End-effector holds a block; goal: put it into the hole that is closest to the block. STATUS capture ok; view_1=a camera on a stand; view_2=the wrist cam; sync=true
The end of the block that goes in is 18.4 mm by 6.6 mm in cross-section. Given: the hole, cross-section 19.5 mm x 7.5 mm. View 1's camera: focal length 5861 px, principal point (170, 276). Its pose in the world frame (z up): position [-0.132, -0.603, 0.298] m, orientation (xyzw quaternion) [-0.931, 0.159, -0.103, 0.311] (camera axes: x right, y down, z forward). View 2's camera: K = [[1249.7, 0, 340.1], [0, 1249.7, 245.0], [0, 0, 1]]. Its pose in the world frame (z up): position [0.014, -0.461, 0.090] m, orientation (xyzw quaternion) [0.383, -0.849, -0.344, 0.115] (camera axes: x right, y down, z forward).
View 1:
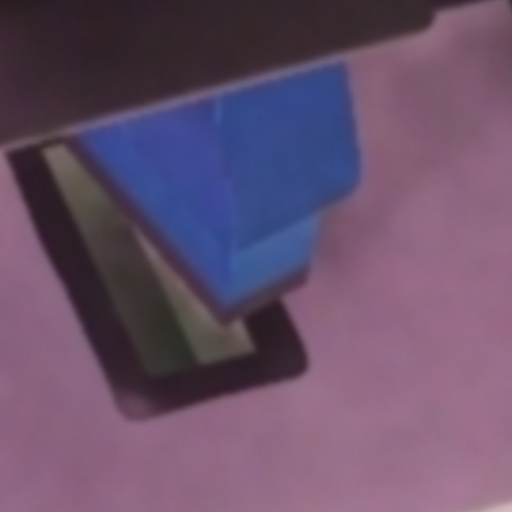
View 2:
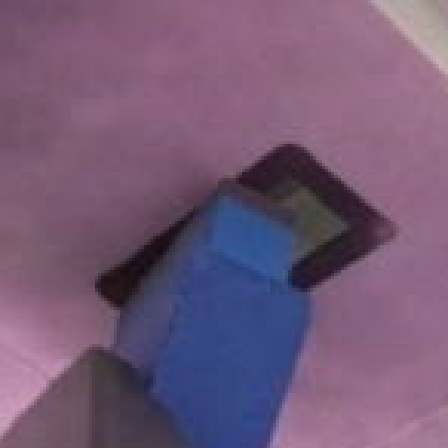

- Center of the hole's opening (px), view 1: (148, 244)
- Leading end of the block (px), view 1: (177, 205)
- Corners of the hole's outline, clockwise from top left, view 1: (35, 140), (147, 113), (262, 350), (148, 379)
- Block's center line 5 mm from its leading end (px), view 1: (185, 154)
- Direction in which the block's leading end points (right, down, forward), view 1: [-0.09, 0.61, 0.79]
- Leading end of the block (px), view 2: (205, 264)
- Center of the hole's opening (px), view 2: (238, 261)
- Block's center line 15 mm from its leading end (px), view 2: (175, 407)
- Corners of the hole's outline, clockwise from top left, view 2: (127, 289), (291, 174), (356, 231), (192, 336)
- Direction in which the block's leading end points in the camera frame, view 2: [0.06, -0.68, 0.73]
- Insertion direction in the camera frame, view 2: [0.07, -0.67, 0.74]
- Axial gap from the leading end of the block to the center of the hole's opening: 1.5 mm
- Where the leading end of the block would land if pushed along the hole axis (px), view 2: (207, 252)
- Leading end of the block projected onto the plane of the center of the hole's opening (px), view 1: (175, 220)
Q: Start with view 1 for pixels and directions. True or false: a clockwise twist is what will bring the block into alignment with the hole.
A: True
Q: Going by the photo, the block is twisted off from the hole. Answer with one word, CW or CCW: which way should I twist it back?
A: CW
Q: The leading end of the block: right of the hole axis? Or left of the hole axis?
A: Right
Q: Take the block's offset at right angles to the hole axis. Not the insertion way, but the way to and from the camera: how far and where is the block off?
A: 2.2 mm too far from the camera
